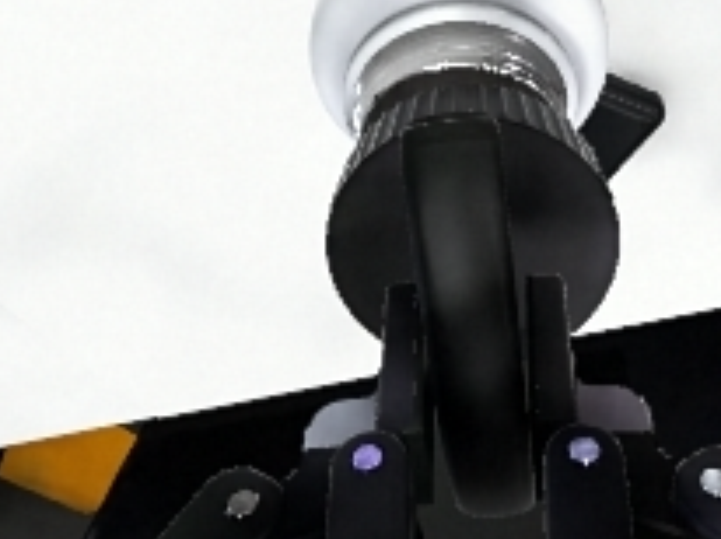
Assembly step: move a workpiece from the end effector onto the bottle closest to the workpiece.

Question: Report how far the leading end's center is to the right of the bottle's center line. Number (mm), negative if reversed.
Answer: 2.4
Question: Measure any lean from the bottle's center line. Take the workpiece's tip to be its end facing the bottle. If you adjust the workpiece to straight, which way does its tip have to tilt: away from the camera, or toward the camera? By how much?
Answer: Toward the camera, 20 degrees
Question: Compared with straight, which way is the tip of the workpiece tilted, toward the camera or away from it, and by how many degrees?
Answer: Away from the camera, 20°
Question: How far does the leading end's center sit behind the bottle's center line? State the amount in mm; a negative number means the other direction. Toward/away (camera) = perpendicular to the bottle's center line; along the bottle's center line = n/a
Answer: 1.2
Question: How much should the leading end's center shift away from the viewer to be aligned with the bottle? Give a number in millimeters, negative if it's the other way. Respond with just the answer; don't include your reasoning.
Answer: -1.2
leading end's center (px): (471, 208)
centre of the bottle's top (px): (460, 147)
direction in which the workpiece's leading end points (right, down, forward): [0.00, -0.48, 0.88]
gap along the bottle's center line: 21.1 mm
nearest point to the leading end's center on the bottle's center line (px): (461, 205)
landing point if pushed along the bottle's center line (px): (469, 150)
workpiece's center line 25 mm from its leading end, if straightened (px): (473, 287)
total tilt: 20 degrees
